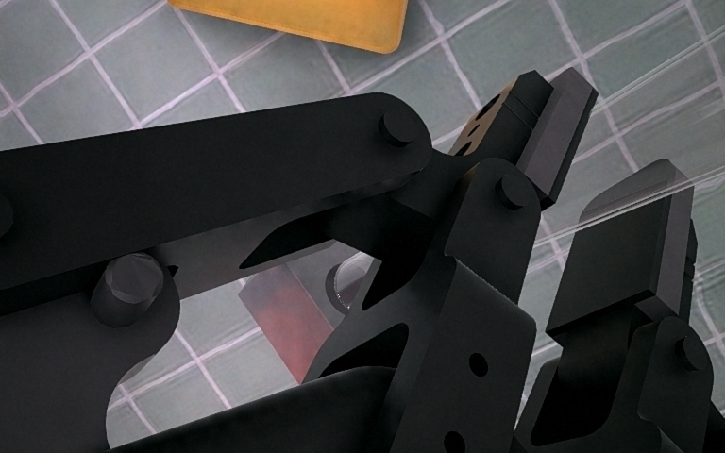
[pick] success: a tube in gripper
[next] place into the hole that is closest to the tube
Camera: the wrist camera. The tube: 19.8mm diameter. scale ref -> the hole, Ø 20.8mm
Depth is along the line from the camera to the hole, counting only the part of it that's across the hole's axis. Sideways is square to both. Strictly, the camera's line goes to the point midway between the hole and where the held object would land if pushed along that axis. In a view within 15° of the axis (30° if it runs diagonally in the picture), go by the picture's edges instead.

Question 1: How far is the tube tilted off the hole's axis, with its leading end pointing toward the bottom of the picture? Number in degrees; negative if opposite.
-4

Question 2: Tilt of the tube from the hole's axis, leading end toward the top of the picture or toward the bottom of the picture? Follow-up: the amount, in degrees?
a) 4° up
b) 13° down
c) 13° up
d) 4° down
a

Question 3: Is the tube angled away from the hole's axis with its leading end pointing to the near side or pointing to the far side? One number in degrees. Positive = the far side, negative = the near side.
12

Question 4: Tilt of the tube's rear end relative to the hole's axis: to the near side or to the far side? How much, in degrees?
12° to the near side

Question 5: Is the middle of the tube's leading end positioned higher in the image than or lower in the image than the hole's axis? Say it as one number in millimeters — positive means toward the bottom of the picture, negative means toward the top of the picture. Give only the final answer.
0.7

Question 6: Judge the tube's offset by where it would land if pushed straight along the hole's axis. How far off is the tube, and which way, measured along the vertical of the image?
0.7 mm toward the bottom

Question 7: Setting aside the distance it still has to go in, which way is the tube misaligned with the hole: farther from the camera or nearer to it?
Nearer
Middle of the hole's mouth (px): [351, 289]
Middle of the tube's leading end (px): [360, 285]
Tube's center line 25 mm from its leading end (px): [392, 269]
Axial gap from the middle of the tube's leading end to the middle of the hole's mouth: 8.2 mm
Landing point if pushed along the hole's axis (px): [349, 293]
